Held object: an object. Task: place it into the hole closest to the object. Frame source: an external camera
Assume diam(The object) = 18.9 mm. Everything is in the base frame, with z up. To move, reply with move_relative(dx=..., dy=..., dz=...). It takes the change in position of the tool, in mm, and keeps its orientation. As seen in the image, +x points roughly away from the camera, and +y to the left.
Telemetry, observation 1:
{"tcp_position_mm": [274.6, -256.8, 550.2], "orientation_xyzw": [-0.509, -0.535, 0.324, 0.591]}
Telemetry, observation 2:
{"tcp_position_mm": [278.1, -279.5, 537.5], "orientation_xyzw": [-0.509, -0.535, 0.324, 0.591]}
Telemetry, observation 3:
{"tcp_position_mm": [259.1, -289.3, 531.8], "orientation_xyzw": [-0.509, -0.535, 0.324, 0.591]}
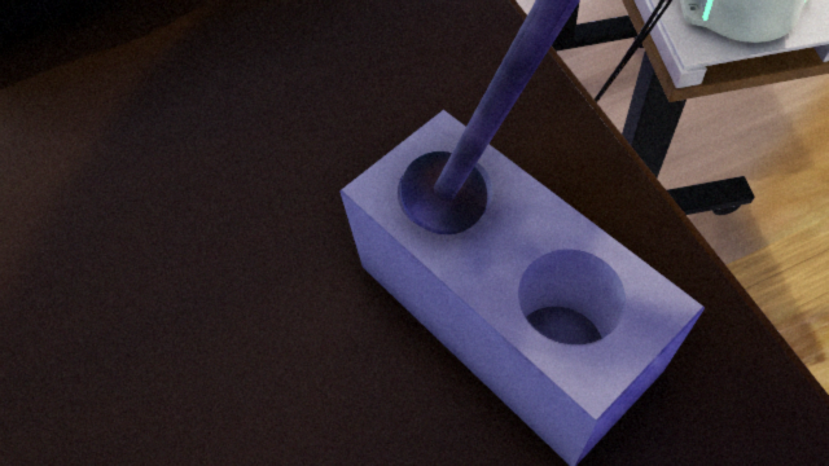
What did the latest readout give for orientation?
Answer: [-0.509, -0.535, 0.324, 0.591]
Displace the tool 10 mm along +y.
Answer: move_relative(dx=0.0, dy=10.0, dz=0.0)
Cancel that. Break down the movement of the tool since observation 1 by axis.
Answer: [-15.5, -32.5, -18.4]
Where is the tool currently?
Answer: [259.1, -289.3, 531.8]
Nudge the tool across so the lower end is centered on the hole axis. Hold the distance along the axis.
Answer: move_relative(dx=3.9, dy=-0.3, dz=0.0)
